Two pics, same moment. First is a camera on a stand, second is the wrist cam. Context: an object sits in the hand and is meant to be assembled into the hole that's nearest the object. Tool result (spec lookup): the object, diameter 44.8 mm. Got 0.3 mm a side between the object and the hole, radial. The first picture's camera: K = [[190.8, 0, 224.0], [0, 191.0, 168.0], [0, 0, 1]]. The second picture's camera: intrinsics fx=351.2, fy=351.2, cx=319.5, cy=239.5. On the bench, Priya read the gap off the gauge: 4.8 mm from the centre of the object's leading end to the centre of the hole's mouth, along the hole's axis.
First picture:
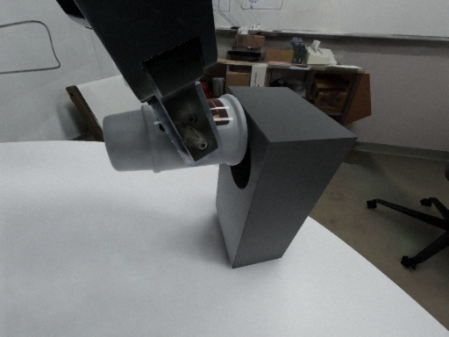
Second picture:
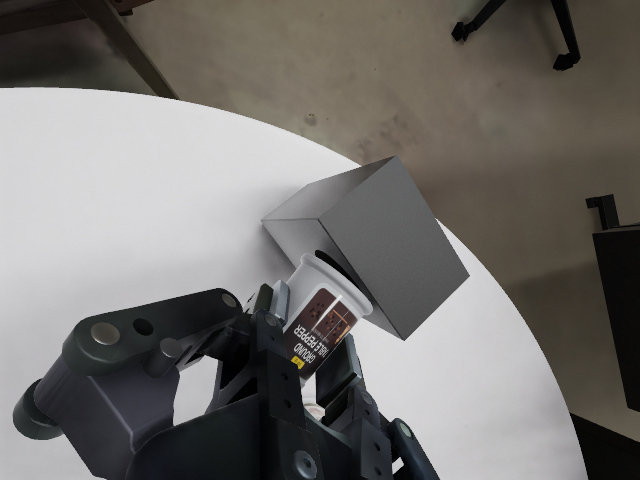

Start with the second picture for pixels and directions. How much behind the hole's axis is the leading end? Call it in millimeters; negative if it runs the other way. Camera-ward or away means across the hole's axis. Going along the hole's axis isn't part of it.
-17.2
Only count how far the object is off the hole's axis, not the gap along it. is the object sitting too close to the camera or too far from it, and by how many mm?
too close to the camera, 17.2 mm
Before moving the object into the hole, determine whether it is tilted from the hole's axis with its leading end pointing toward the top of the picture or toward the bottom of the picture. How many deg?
9.1 degrees up
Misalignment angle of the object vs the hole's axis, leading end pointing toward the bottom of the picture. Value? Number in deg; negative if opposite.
-9.1
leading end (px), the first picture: (231, 130)
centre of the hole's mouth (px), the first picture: (238, 156)
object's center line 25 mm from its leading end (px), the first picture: (193, 135)
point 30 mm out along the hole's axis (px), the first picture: (193, 159)
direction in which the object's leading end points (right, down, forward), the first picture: [0.91, -0.19, 0.37]
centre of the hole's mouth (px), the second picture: (341, 281)
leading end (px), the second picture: (338, 281)
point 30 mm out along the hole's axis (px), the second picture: (300, 317)
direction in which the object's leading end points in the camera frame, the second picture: [0.64, -0.74, 0.21]
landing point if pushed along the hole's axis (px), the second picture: (345, 275)
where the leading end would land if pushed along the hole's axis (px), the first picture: (237, 130)
